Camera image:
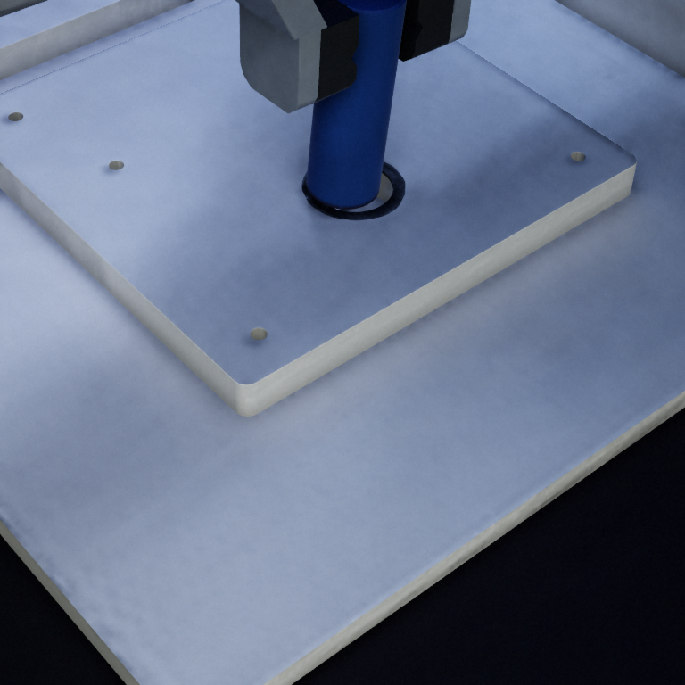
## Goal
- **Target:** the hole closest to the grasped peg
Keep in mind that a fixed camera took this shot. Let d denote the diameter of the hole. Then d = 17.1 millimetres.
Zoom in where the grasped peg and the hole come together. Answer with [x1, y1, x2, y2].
[150, 0, 500, 350]
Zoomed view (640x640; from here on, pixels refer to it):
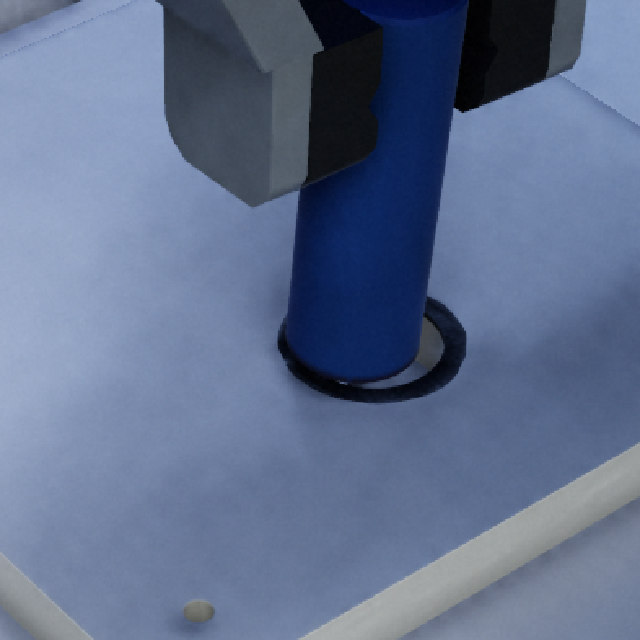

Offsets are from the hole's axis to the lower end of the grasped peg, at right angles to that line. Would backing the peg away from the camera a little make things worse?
No

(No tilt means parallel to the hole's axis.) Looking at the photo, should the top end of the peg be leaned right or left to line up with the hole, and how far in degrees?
Left, 4.0°

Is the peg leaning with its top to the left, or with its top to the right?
Top to the right

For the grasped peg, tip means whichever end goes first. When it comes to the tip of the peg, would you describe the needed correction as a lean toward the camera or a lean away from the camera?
Toward

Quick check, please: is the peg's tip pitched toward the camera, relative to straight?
No
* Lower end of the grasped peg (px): (352, 341)
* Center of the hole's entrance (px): (372, 341)
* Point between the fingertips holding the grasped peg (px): (375, 124)
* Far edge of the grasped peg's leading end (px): (353, 298)
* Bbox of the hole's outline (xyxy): [301, 297, 443, 388]
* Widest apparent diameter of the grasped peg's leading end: 134 px
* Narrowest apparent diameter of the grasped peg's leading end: 87 px
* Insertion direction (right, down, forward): [-0.02, 0.71, 0.71]
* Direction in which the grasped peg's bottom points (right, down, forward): [-0.09, 0.68, 0.72]
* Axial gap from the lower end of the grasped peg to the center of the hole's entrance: 3.5 mm
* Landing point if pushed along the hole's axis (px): (351, 365)
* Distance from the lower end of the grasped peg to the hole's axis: 5.0 mm
